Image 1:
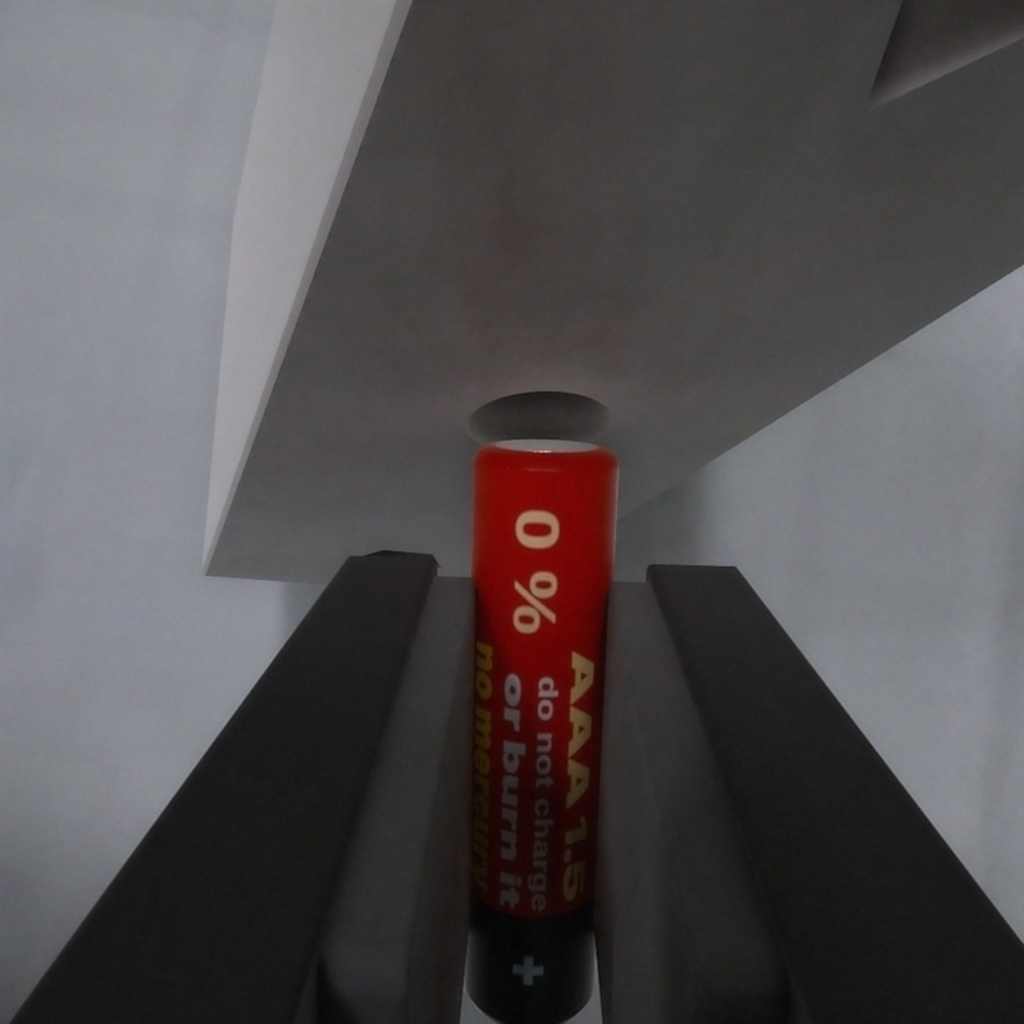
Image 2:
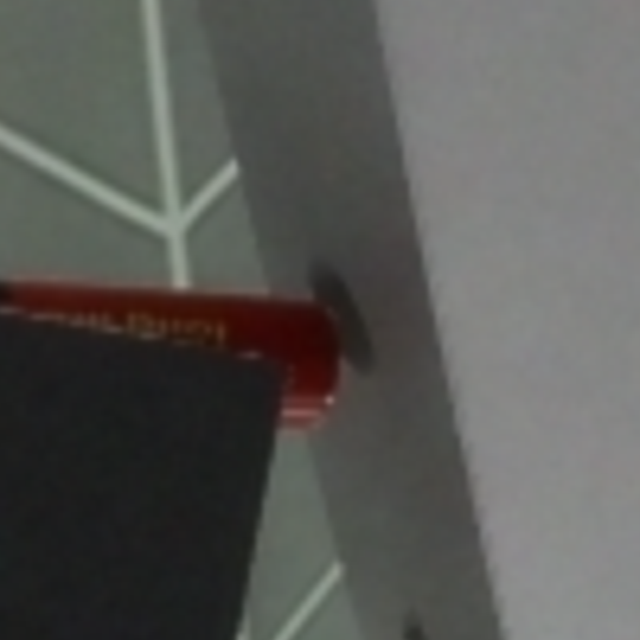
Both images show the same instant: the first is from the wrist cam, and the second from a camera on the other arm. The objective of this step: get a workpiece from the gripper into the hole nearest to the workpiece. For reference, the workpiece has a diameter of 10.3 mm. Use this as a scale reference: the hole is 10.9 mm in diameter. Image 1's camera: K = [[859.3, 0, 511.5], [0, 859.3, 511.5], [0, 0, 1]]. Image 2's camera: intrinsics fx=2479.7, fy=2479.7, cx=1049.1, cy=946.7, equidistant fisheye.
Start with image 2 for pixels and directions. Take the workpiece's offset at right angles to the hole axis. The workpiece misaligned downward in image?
Yes
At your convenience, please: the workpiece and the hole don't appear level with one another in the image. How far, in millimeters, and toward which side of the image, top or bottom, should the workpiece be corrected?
Toward the top, 3 mm
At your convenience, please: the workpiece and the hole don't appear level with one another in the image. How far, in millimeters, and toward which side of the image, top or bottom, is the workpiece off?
Toward the bottom, 3 mm
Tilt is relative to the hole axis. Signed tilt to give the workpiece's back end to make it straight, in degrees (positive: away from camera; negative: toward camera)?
+13°
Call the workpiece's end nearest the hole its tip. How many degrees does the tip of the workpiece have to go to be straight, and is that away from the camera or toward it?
13°, toward the camera
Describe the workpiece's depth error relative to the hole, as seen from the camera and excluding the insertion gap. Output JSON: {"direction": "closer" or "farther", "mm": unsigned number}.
{"direction": "farther", "mm": 1}
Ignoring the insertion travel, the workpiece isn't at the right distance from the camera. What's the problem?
It's too far from the camera.
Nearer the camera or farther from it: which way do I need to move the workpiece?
Nearer the camera.
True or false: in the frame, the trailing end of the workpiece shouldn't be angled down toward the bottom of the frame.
False
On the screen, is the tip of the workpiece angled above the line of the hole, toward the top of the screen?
No
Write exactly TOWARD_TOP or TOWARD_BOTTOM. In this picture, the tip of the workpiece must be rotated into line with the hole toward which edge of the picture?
TOWARD_TOP
